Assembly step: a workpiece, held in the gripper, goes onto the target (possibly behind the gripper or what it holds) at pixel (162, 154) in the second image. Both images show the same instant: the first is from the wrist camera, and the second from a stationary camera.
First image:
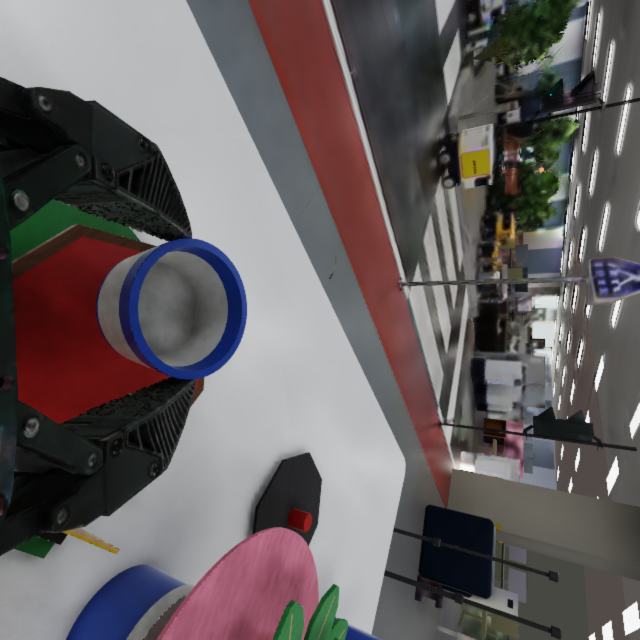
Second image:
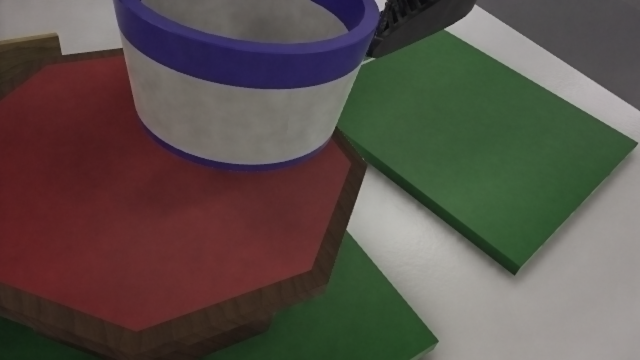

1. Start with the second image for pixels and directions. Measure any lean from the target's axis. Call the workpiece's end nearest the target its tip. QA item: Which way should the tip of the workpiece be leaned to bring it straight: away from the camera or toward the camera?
The tip should be leaned 4.0° away from the camera.
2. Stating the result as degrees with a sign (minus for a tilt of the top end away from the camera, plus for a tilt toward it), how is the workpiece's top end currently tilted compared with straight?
-4.0°
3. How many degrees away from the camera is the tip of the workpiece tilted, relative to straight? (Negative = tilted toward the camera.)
-4.0°
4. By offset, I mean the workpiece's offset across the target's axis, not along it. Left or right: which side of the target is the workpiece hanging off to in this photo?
right
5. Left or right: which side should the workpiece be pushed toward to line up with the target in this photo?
left
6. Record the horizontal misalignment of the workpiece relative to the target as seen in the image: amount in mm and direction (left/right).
23.9 mm right
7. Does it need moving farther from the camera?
Yes.
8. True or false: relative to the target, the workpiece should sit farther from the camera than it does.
True
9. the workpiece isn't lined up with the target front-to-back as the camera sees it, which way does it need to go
back, away from the camera
